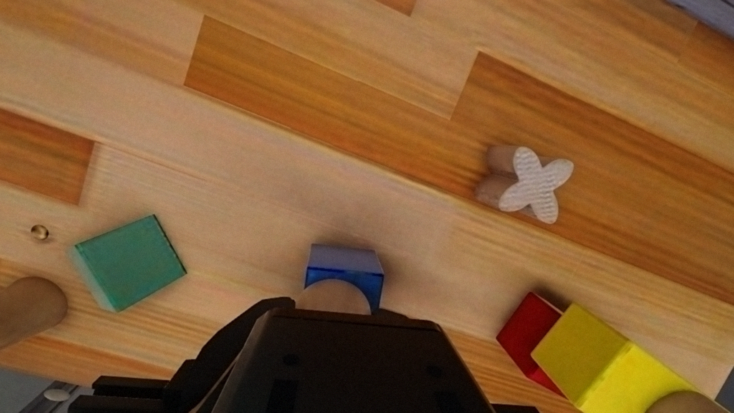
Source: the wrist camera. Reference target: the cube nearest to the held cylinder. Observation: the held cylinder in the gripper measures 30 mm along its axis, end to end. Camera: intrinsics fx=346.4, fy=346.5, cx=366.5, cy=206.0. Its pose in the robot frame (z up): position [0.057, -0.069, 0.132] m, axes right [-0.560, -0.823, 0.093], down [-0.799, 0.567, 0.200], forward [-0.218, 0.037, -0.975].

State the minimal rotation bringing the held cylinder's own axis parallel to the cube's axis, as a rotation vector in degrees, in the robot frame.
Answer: [0, -1, 0]
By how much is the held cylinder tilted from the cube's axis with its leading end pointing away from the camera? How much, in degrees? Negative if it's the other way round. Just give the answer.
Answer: +1
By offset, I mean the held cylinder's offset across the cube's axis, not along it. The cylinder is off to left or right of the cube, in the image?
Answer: Left
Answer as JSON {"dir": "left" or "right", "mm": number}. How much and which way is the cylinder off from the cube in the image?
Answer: {"dir": "left", "mm": 3}
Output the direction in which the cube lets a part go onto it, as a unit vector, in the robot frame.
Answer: [0.00, 0.00, -1.00]
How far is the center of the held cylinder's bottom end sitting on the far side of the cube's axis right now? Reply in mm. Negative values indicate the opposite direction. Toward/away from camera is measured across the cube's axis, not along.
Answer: +2
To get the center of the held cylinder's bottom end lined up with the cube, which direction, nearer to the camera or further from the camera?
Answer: Nearer
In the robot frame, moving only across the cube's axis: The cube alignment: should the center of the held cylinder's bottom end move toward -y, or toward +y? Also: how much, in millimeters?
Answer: -y, 4 mm
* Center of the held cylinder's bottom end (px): [331, 314]
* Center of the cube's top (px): [340, 308]
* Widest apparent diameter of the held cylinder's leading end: 78 px
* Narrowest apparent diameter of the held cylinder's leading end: 72 px
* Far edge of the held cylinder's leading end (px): [332, 350]
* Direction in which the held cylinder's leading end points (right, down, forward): [-0.08, -0.18, 0.98]
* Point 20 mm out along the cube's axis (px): [342, 338]
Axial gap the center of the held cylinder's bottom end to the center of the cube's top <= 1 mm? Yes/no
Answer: Yes
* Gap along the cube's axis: 0 mm
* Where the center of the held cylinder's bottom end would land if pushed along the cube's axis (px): [331, 314]
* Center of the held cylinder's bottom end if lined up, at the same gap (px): [340, 308]
